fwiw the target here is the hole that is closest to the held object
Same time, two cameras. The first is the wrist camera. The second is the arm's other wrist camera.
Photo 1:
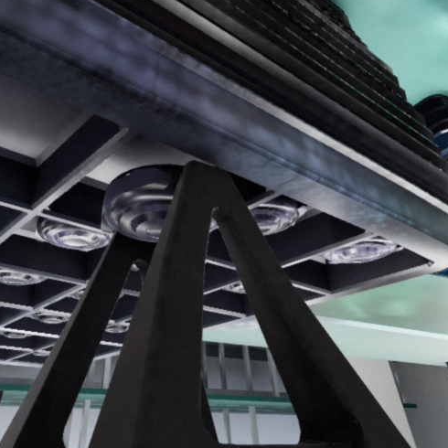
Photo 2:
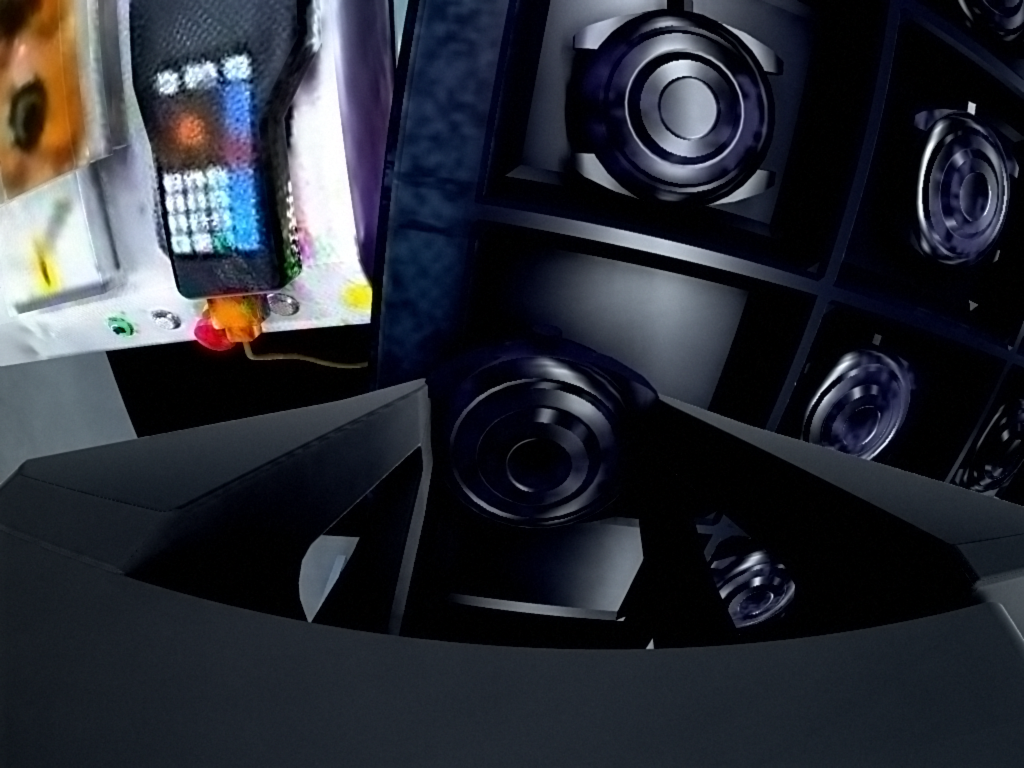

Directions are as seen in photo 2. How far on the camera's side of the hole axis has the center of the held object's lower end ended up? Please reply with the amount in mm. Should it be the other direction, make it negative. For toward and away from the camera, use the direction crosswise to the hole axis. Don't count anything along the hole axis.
-0.5
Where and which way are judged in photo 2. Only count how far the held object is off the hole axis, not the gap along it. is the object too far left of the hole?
yes
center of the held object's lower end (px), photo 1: (165, 192)
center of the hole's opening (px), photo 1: (153, 202)
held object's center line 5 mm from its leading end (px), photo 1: (164, 207)
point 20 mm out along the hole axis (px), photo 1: (151, 260)
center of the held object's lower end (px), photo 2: (537, 426)
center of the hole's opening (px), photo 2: (621, 400)
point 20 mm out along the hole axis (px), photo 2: (638, 459)
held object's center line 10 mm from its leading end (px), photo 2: (537, 457)
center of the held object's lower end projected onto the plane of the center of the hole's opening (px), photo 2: (537, 416)
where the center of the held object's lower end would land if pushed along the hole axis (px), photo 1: (165, 181)
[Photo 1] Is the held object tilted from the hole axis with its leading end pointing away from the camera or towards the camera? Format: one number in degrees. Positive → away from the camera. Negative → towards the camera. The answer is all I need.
1
